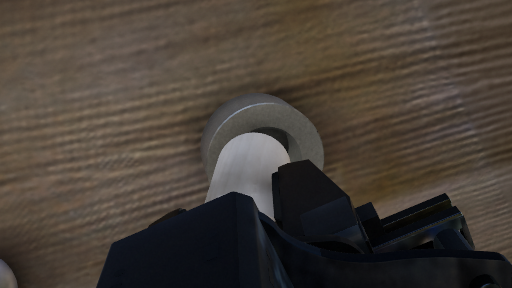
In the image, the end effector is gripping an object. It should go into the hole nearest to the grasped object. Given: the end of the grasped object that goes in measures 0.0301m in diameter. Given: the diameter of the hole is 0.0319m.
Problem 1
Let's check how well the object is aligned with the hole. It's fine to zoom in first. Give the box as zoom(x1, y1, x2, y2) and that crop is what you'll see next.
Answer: zoom(100, 68, 320, 288)
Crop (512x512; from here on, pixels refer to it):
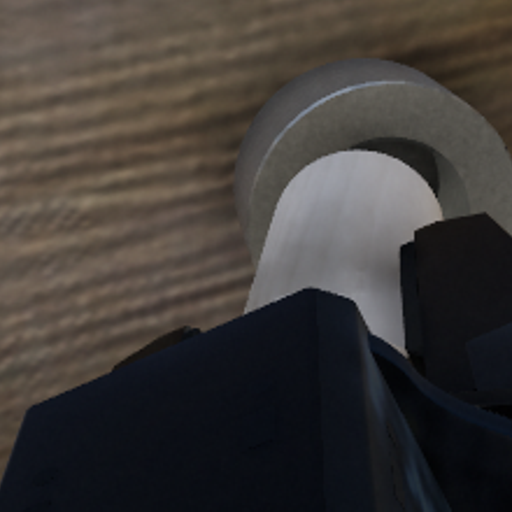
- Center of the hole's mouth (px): (387, 220)
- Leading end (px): (358, 234)
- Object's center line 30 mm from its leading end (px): (355, 288)
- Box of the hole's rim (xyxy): [303, 137, 470, 301]
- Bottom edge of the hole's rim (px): (387, 301)
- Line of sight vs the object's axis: 16°
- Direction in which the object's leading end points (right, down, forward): [0.01, -0.23, 0.97]
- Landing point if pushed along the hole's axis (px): (342, 209)
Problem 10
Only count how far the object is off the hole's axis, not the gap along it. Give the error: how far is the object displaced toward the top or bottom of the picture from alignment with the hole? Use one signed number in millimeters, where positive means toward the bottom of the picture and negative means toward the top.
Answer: -2 mm
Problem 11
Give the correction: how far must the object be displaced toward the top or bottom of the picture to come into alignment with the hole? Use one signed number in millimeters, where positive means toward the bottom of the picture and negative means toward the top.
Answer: +2 mm
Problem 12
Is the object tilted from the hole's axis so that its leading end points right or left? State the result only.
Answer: Right
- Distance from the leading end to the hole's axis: 9 mm
